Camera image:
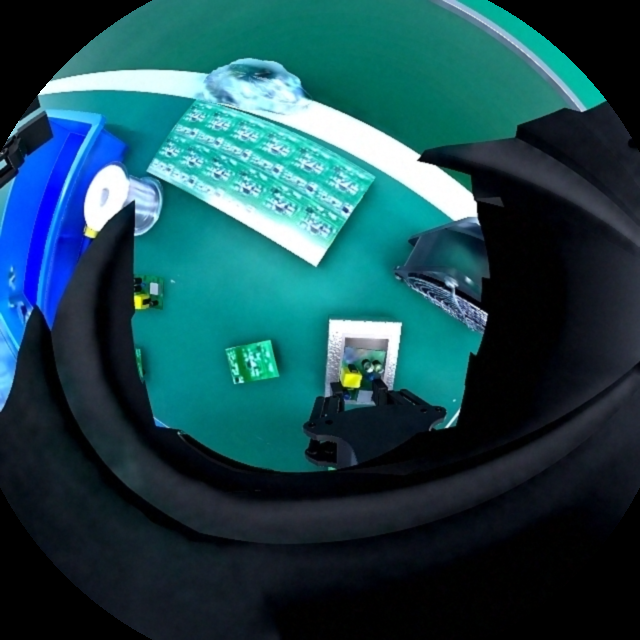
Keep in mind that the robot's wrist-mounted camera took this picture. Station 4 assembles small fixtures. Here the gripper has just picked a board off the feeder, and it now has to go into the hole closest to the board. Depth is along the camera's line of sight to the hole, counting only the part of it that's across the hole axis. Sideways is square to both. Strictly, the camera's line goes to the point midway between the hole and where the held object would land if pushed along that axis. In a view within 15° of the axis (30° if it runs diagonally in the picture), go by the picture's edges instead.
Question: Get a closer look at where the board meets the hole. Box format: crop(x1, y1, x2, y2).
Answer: crop(310, 300, 420, 410)
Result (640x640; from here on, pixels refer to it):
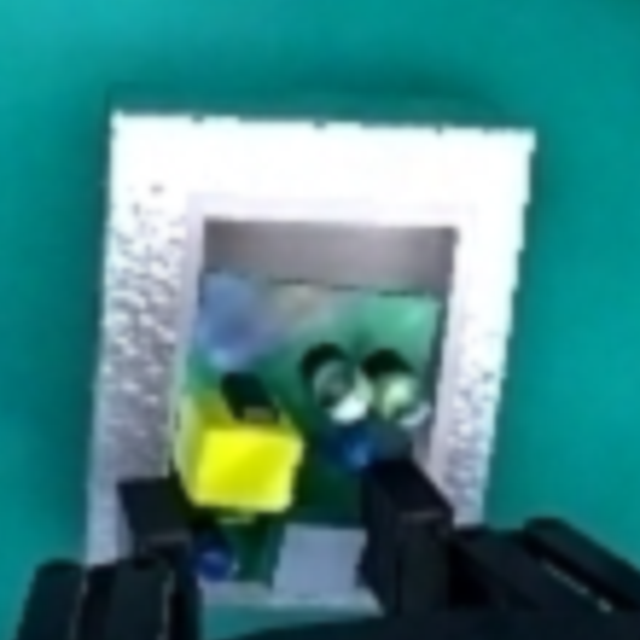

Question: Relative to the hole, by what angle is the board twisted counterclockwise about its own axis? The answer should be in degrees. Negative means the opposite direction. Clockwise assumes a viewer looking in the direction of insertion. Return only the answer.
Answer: -6

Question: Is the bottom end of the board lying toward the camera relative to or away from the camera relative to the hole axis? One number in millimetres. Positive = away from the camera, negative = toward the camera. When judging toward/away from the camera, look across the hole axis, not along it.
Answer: 0.8

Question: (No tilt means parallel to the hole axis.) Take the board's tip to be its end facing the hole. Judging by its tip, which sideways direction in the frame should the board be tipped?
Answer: Right

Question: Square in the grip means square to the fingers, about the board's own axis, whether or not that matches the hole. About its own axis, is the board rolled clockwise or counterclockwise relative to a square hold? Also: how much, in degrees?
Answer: clockwise, 10°

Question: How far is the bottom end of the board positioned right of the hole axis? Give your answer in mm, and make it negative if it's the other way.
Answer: -6.6

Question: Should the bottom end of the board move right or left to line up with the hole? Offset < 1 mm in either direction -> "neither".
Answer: right
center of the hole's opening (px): [317, 381]
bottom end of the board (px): [292, 437]
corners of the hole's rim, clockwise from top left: [204, 217], [458, 227], [418, 527], [179, 523]
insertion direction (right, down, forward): [0.01, -0.20, 0.98]
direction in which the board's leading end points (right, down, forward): [-0.08, -0.16, 0.98]
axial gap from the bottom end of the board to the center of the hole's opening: 14.3 mm
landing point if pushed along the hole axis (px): [279, 400]
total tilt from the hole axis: 6°
